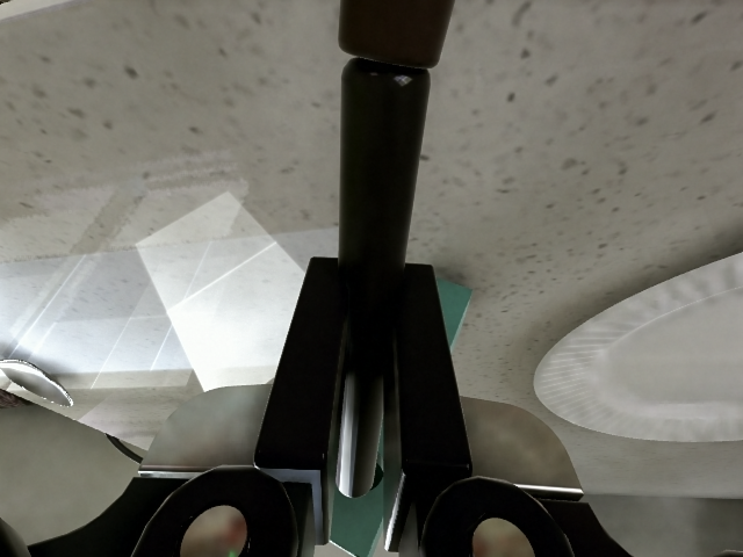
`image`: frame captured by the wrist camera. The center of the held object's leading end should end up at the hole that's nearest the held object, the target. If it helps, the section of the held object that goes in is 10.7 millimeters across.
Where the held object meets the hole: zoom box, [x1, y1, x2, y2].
[250, 377, 430, 557]
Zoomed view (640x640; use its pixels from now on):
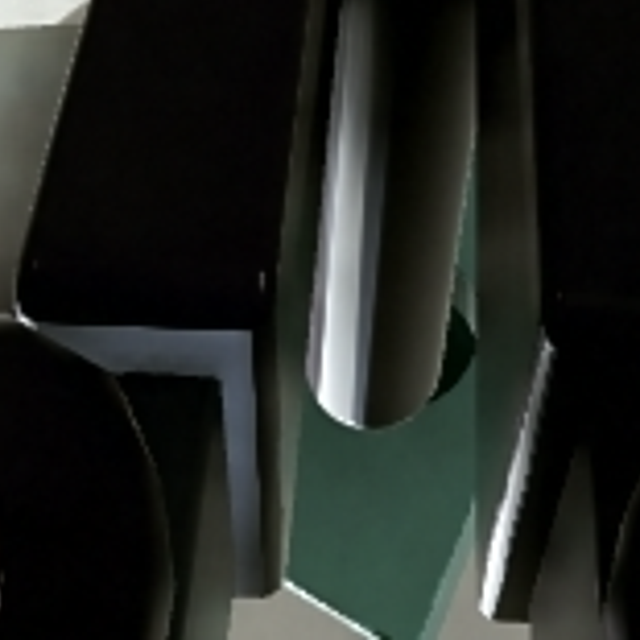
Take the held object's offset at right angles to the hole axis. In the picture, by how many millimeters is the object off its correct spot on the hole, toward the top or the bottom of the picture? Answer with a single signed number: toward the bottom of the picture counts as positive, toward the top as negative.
+6.1 mm
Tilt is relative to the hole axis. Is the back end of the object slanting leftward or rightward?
It slants rightward.
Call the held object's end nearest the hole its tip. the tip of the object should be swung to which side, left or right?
right
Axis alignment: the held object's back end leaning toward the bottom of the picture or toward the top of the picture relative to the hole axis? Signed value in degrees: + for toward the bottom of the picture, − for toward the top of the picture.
-14
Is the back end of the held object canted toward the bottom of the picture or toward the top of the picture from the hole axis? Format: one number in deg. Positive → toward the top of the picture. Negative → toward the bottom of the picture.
14
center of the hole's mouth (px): (404, 322)
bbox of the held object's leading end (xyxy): [306, 301, 438, 438]
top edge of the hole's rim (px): (405, 242)
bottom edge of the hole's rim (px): (403, 408)
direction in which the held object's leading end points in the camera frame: [-0.06, 0.80, 0.60]
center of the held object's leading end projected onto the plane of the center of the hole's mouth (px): (381, 400)
